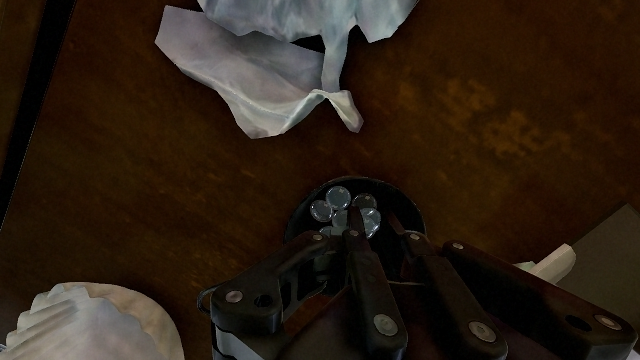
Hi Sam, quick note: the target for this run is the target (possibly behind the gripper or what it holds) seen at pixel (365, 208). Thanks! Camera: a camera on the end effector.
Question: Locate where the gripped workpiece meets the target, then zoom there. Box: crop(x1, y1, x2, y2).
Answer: crop(310, 160, 410, 260)
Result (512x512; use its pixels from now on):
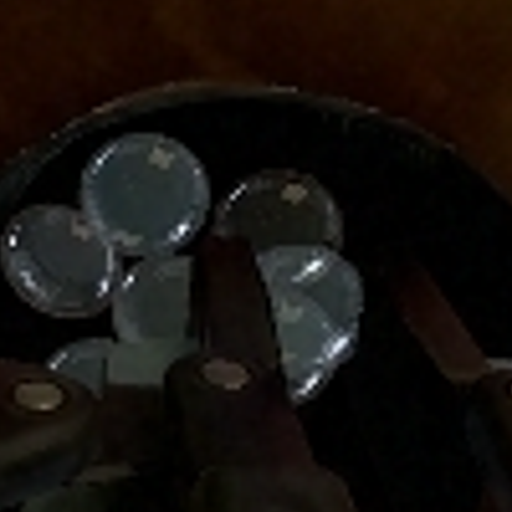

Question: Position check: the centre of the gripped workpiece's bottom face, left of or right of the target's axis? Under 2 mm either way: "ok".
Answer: ok

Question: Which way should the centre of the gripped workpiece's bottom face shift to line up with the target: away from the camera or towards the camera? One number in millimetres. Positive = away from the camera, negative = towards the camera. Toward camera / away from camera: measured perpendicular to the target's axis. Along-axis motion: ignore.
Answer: -2

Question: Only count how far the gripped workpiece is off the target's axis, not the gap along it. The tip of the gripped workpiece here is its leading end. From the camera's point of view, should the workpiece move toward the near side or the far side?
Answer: Toward the near side.
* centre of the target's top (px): (282, 246)
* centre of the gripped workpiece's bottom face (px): (292, 298)
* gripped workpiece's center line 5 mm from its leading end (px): (297, 317)
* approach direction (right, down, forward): [0.06, -0.28, 0.96]
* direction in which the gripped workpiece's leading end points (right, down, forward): [0.04, -0.37, 0.93]
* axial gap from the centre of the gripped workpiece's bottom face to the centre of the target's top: 12 mm
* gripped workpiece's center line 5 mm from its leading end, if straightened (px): (297, 314)
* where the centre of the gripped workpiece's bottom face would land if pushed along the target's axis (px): (281, 262)
